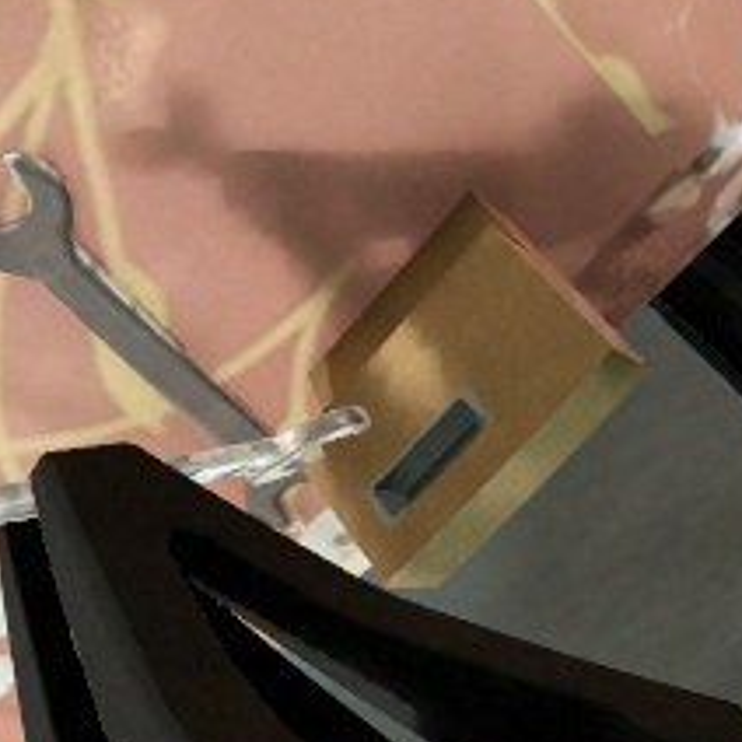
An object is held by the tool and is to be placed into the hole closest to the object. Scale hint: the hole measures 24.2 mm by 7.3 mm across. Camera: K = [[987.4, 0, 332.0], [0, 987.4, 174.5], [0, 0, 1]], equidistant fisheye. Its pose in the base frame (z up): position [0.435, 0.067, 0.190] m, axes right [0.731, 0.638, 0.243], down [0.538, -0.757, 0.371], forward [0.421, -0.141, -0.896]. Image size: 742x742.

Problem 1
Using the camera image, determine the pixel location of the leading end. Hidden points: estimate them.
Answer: [340, 438]
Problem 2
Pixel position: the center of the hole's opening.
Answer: [426, 458]
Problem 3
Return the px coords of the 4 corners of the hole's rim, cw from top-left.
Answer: [460, 395], [485, 424], [393, 519], [370, 490]
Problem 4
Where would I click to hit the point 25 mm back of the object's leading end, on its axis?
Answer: [241, 459]
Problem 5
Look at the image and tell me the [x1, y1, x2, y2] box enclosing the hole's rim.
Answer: [370, 395, 485, 519]
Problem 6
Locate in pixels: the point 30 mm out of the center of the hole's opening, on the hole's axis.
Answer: [328, 435]
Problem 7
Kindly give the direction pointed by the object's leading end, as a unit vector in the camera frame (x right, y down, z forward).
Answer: [0.53, 0.10, 0.84]
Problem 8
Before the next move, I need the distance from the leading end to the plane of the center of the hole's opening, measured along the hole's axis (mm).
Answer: 26.2
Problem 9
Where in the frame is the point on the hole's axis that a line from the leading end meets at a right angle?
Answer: [342, 439]
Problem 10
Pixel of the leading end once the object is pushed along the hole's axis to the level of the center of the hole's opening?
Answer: [424, 457]
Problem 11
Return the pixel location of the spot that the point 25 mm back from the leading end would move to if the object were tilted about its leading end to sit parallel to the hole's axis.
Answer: [234, 412]
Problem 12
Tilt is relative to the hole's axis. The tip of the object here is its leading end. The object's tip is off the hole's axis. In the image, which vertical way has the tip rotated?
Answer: Up
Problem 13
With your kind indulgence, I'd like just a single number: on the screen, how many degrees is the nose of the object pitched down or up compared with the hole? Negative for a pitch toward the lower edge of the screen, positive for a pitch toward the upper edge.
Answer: +13.9°
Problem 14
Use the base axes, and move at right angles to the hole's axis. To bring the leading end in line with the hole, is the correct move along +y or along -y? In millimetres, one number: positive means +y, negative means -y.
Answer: 0.2
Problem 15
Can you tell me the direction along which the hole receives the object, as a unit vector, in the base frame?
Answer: [0.92, 0.00, -0.40]
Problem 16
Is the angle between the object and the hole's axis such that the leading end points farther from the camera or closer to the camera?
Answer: farther
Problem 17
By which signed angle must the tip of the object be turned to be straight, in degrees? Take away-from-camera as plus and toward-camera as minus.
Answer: -5.7°
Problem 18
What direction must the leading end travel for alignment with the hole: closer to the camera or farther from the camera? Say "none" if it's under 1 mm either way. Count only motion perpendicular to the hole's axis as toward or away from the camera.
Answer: none
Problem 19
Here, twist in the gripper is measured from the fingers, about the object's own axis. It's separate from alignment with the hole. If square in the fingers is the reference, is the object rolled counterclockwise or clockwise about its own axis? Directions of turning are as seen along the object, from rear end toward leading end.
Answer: clockwise
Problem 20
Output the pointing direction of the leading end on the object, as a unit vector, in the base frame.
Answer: [0.80, 0.14, -0.58]
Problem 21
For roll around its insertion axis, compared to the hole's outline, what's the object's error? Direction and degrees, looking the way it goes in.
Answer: Clockwise 15.8°
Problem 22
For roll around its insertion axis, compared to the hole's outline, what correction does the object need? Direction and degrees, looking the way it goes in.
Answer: Counterclockwise 15.8°
